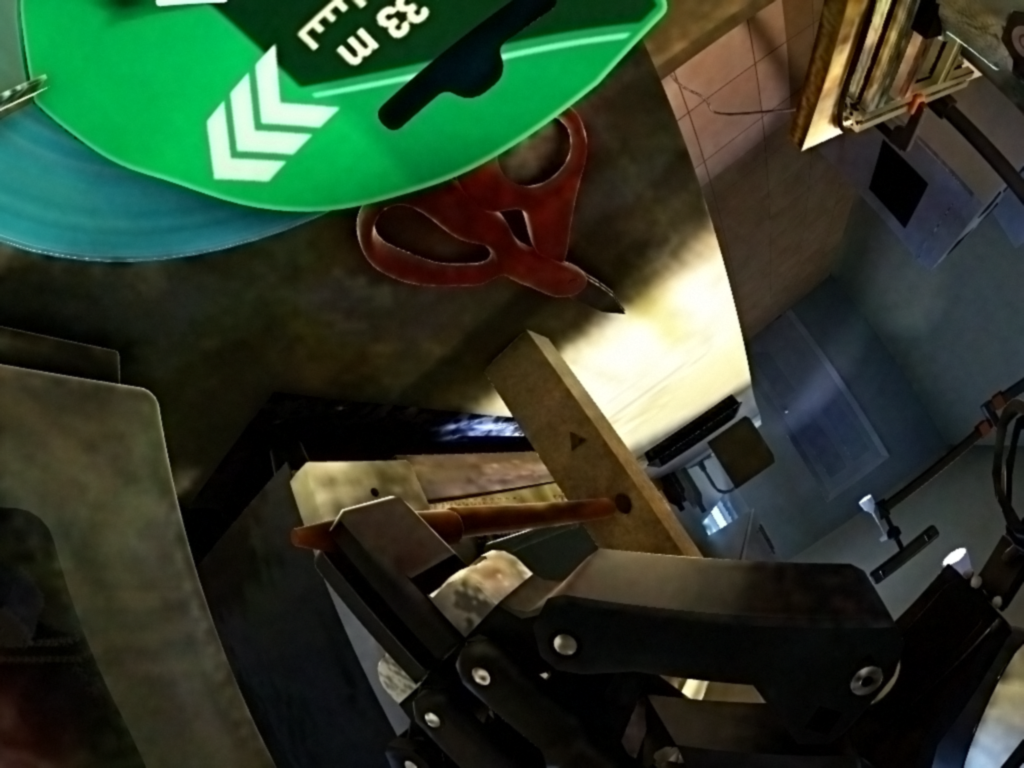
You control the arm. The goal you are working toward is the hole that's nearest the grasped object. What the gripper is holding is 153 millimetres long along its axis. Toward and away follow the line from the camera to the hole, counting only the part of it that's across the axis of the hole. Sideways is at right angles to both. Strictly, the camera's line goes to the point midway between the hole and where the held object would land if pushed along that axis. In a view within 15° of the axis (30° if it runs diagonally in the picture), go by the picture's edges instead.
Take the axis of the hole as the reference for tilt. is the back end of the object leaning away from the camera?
yes

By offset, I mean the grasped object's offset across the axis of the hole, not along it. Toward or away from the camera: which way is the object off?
Away from the camera

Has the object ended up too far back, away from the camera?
Yes

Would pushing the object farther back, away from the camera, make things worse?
Yes

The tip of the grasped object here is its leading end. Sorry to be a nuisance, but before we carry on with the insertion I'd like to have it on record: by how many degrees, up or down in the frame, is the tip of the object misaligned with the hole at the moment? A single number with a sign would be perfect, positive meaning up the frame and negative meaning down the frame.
-6°
